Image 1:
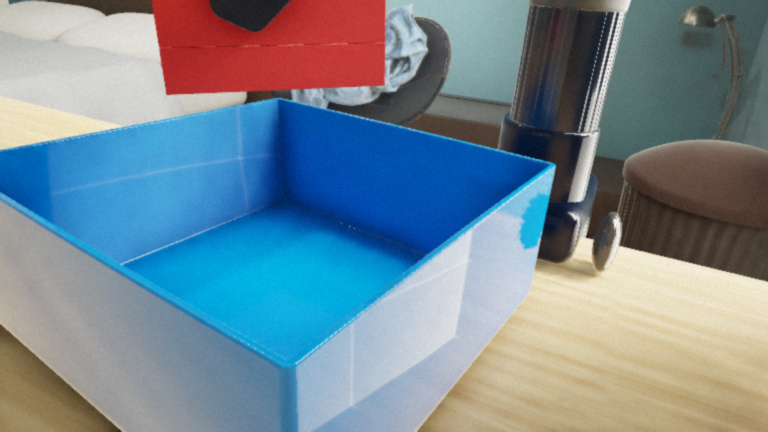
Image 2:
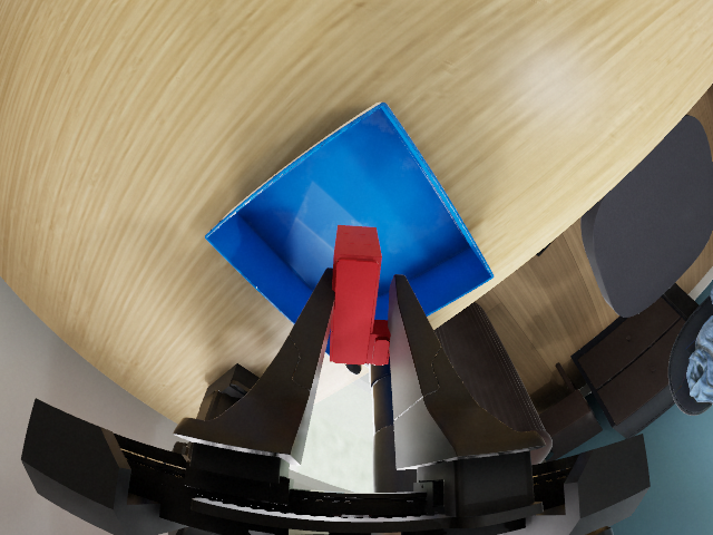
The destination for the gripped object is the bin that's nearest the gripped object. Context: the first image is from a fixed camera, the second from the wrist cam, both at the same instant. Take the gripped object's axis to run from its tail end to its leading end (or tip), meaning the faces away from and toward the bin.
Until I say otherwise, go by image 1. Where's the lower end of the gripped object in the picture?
[277, 83]
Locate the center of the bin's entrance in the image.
[280, 162]
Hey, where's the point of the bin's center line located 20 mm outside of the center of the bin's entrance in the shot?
[278, 81]
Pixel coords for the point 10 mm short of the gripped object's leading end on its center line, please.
[274, 38]
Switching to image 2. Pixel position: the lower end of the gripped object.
[353, 277]
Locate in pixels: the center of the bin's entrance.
[354, 257]
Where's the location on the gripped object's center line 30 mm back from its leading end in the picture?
[352, 317]
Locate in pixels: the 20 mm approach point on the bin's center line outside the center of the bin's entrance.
[354, 278]
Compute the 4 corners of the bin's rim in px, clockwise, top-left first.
[207, 237], [379, 98], [491, 276], [337, 362]
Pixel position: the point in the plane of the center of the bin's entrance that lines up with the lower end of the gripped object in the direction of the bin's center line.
[353, 256]
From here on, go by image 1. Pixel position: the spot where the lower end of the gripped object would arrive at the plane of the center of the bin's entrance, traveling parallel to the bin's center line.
[278, 163]
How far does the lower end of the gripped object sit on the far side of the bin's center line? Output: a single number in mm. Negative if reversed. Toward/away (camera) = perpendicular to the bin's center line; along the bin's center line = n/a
-1
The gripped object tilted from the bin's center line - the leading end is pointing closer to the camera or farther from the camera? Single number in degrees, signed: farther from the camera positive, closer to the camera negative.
0
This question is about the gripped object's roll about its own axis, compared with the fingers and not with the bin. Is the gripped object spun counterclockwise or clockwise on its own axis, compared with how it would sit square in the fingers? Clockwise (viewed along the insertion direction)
counterclockwise
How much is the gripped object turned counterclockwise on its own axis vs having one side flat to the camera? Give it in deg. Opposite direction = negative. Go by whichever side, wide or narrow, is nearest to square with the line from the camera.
4
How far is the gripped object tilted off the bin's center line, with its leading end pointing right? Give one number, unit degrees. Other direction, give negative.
3
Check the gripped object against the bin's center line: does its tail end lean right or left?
left
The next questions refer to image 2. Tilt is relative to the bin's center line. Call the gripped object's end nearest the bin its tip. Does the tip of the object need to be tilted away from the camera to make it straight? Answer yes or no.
no
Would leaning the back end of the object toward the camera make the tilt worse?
Yes
